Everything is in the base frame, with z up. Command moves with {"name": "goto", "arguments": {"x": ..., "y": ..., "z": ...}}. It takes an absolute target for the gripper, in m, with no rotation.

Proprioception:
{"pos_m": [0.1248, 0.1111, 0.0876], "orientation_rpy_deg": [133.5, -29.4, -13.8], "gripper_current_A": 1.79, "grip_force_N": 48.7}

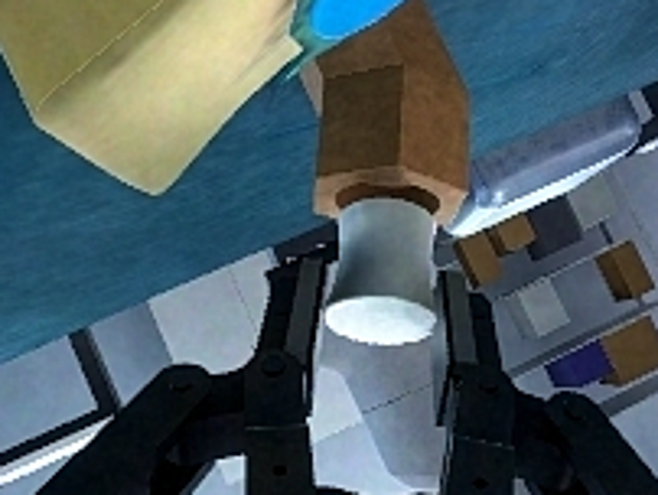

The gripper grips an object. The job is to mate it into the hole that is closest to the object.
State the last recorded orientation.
[133.5, -29.4, -13.8]
